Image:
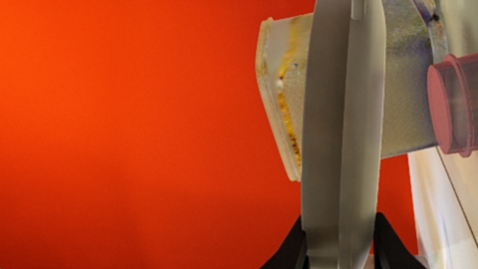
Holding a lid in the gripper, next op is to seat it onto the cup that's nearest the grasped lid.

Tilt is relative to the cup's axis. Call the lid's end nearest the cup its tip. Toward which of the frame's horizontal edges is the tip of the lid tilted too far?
Toward the bottom edge
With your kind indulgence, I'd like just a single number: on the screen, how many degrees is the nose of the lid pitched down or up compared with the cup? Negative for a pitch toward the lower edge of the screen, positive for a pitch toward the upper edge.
-14°
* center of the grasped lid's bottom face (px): (377, 135)
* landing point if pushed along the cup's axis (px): (440, 123)
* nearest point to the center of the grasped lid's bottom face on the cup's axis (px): (374, 123)
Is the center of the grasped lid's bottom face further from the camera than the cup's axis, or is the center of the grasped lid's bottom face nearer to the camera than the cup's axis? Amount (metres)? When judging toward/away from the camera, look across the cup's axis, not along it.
Can't tell exactly from this view: probably between 0.0050 m nearer and 0.0060 m further. I'd look again from closer, or from another side.
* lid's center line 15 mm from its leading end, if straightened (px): (344, 141)
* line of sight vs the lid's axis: 88°
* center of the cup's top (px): (437, 110)
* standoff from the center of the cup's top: 0.0281 m
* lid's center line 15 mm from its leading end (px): (343, 133)
